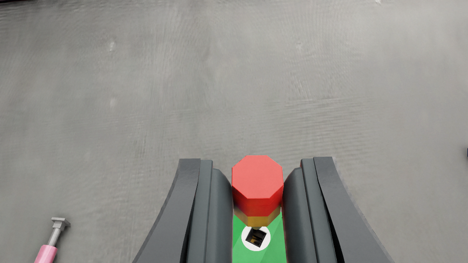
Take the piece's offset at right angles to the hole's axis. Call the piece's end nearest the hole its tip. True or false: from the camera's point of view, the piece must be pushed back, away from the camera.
True
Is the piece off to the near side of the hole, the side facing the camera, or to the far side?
near
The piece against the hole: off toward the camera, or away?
toward the camera
